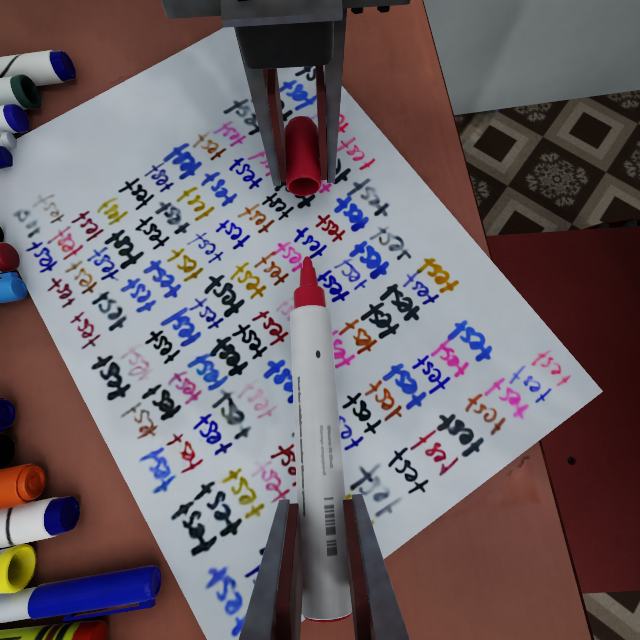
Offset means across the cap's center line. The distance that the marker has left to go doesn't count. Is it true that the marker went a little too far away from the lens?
No

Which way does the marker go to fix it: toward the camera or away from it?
Away from the camera, 4.2 mm.

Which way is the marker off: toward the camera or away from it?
Toward the camera, 4.2 mm.

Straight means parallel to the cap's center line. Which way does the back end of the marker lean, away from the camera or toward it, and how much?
Toward the camera, 8 degrees.

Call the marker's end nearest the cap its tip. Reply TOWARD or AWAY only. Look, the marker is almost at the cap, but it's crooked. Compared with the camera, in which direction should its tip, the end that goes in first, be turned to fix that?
TOWARD
